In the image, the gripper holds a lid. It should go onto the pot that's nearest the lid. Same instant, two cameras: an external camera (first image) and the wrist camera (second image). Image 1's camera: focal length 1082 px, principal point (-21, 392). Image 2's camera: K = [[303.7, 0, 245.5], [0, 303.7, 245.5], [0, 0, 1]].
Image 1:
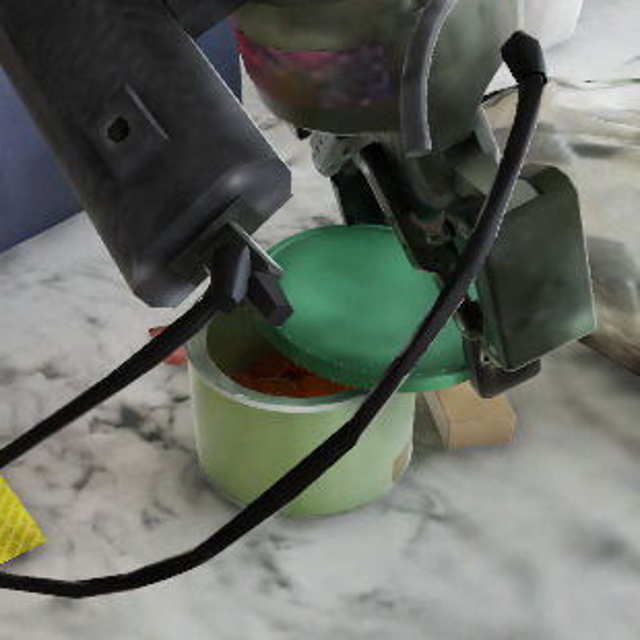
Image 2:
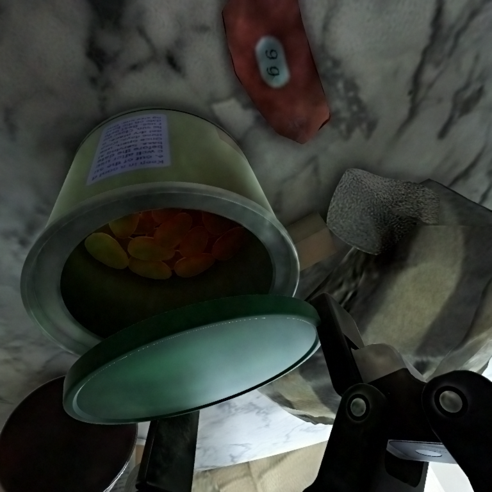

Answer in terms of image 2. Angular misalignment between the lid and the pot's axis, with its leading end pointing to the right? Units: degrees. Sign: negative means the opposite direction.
-4

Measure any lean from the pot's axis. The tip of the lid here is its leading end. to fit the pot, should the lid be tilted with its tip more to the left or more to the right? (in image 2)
right

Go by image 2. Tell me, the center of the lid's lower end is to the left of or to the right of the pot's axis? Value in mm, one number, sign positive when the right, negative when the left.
+7.1

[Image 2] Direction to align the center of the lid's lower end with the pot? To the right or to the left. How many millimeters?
7.1 mm left

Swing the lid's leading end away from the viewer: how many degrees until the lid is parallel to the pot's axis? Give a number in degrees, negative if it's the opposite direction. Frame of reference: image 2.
+9

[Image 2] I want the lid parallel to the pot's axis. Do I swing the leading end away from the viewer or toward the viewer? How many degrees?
9° away

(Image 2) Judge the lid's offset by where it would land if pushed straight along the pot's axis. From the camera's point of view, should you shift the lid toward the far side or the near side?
The near side

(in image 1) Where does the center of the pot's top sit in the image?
(299, 327)

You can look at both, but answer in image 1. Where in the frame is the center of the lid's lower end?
(373, 308)

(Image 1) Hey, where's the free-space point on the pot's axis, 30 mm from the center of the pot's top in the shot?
(299, 263)

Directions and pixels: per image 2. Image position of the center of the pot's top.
(176, 301)

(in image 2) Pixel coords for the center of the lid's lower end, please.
(205, 361)

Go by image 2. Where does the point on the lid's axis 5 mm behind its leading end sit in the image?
(208, 375)

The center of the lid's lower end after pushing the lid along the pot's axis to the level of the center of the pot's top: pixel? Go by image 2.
(201, 338)

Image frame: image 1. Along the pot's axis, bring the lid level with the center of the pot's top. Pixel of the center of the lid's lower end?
(372, 328)

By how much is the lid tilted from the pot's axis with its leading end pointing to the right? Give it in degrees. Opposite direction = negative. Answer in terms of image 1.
-10
